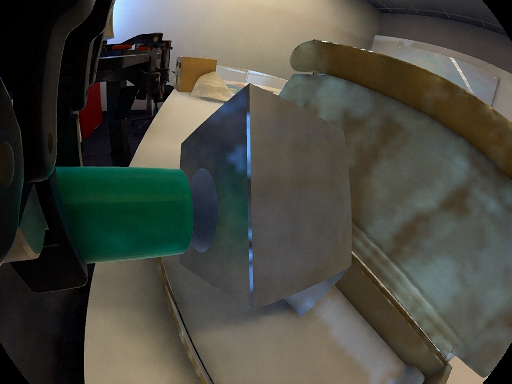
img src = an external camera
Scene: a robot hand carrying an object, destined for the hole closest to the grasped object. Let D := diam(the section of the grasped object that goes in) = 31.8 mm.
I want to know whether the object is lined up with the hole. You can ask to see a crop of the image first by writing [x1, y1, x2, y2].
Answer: [10, 70, 270, 330]
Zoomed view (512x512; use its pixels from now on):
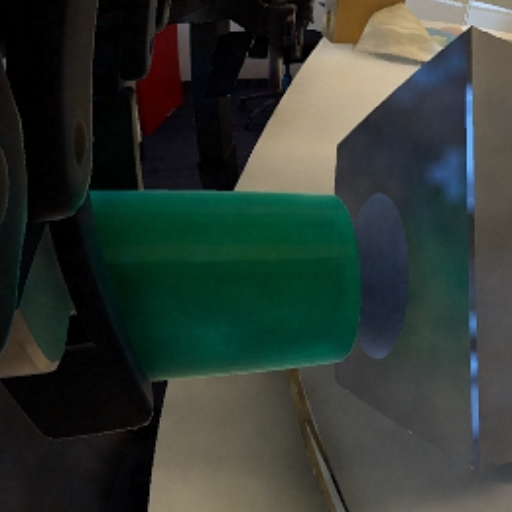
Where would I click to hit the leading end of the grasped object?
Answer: x=331, y=279
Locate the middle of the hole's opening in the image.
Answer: x=371, y=276
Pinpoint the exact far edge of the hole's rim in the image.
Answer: x=345, y=276
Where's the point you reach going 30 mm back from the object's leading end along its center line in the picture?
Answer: x=173, y=284
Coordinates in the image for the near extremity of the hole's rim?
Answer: x=409, y=276
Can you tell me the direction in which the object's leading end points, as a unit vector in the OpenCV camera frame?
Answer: [0.77, 0.00, 0.64]
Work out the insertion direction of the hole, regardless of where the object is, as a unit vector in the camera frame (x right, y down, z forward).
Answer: [0.79, 0.05, 0.62]
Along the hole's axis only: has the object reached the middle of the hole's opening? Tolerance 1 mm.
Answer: No
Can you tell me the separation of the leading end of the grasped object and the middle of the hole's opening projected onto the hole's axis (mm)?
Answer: 8.1 mm
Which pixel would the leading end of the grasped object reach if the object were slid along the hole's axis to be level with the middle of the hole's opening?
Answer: x=370, y=279
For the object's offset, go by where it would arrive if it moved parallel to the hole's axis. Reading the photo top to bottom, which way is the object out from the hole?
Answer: Toward the bottom
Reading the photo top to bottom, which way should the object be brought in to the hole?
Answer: Toward the top
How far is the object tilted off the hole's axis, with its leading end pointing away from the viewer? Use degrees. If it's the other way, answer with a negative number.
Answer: 1
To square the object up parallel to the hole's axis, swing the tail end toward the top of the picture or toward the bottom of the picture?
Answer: Up
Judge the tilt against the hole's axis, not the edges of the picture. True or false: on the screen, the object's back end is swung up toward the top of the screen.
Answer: False
